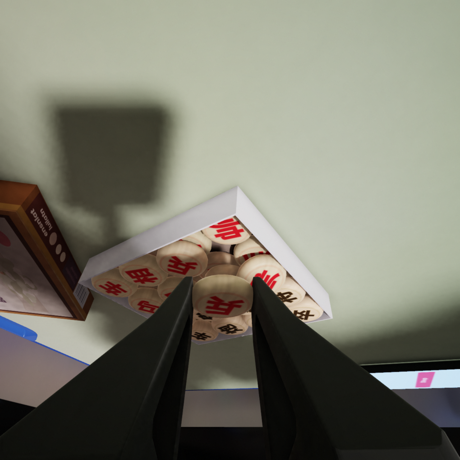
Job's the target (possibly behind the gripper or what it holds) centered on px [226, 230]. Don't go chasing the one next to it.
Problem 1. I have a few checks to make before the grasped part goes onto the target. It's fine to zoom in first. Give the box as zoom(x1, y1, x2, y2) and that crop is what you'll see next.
zoom(140, 160, 310, 330)
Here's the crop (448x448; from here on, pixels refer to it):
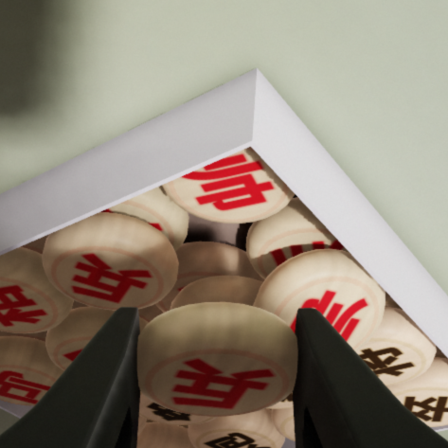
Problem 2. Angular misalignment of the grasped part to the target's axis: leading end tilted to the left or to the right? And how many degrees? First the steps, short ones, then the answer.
Leading end at [217, 339]
10 mm back along its center line: [217, 398]
If it were straight, that would be at [212, 398]
The difference has a component of 5.0 px to the right
At about 6.65 px/mm, that's 5.0 / 6.65 = 0.8 mm
Its back end leans asin(0.8 / 10) = 5° that way, so its leading end points to the left
Answer: 5 deg left
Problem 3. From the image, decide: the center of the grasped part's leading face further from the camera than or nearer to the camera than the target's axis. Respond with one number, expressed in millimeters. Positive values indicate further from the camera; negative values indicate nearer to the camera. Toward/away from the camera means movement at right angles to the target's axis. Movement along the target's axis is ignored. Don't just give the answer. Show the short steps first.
Leading end at [217, 339], target at [228, 184]
Gap along the axis ≈ 28.9 mm
Pushed straight on, it lands at [229, 200]
Its miss has a component of 15.3 px further from the camera
Scale that way ≈ 3.56 px/mm
Offset = 15.3 / 3.56 = 4.3 mm
Answer: 4.3
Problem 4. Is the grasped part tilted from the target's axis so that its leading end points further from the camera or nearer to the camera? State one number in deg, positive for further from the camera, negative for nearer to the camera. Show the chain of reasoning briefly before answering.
If it were straight, the grasped part would be seen about 61° from end-on
It's seen about 60° from end-on
Its back end leans 61 - 60 = 1° nearer to the camera, so its leading end points further from the camera
Answer: 1
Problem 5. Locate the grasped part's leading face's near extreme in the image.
[221, 295]
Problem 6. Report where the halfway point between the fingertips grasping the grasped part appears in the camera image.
[217, 338]
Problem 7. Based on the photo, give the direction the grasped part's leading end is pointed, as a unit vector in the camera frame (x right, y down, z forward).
[-0.02, -0.74, 0.67]
